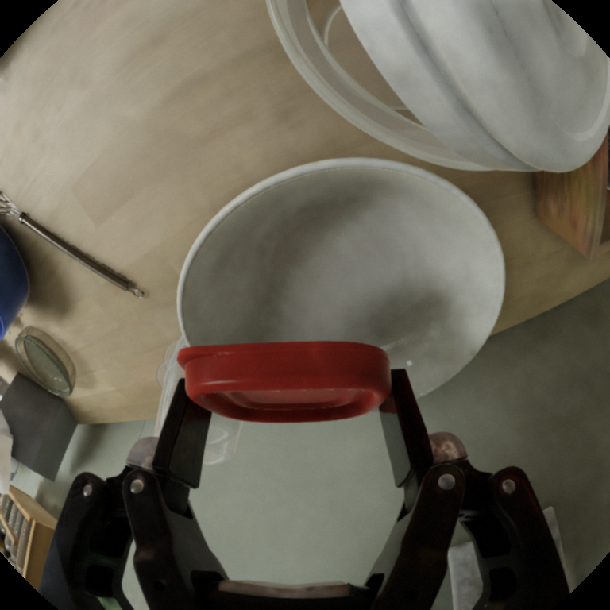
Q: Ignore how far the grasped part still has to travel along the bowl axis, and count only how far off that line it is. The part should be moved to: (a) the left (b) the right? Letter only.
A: b

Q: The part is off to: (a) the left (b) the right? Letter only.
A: a

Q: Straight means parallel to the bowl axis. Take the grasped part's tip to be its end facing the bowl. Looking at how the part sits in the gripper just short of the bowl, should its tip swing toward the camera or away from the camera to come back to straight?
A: Its tip should swing 17.9° away from the camera.

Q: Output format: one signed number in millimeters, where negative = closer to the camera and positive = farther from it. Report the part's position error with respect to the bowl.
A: -4.2

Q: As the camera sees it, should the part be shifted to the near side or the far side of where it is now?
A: the far side

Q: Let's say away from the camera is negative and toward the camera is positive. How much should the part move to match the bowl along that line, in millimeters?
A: -4.2 mm
